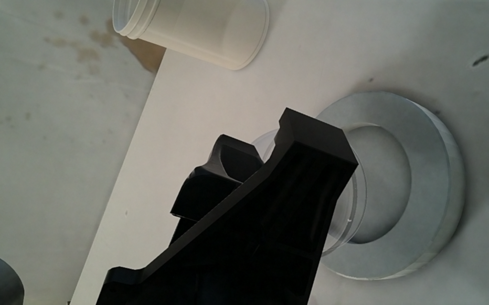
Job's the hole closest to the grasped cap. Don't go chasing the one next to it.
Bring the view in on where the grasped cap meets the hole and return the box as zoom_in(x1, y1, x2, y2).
zoom_in(209, 25, 489, 305)
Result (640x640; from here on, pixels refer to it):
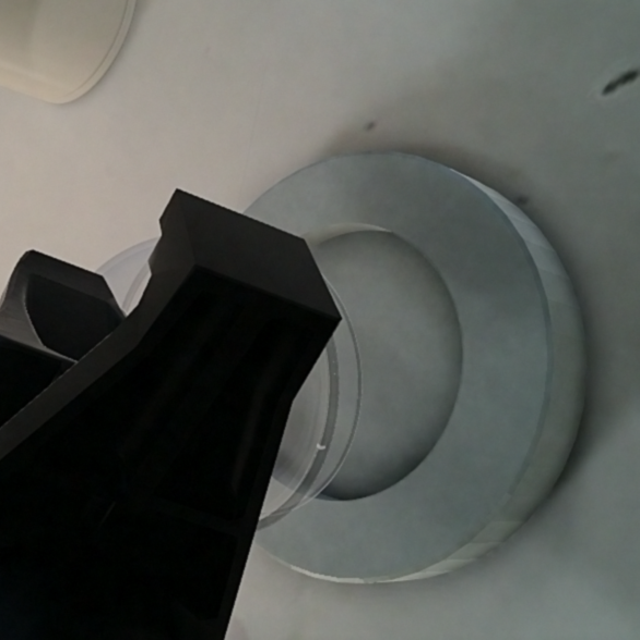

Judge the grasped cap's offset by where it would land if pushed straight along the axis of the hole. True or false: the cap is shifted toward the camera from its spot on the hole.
False

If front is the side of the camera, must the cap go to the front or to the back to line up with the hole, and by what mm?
To the front, 7.1 mm.

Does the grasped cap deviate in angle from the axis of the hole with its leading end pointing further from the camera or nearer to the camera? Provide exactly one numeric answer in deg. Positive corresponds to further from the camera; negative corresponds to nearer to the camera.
1

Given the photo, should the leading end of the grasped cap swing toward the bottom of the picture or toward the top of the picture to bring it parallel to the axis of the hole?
Down
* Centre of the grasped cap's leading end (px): (245, 376)
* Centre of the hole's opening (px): (328, 358)
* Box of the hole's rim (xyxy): [225, 223, 462, 500]
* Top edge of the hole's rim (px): (350, 222)
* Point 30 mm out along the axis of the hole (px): (264, 346)
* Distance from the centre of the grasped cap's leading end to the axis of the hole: 12.0 mm
